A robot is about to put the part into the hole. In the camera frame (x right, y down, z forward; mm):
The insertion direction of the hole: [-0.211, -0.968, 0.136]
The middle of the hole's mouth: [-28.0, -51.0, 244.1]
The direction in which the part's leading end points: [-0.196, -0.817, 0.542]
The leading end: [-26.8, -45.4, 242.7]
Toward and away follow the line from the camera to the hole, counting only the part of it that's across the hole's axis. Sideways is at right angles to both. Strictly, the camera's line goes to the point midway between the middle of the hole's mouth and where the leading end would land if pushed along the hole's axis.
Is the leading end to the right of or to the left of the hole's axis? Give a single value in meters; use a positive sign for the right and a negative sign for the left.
-0.0001
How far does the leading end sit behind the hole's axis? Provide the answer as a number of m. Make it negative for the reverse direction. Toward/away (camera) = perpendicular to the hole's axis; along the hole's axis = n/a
-0.0007
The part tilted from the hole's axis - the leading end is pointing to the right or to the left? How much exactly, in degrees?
right, 1°
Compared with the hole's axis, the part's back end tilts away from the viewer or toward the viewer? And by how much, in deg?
toward, 25°
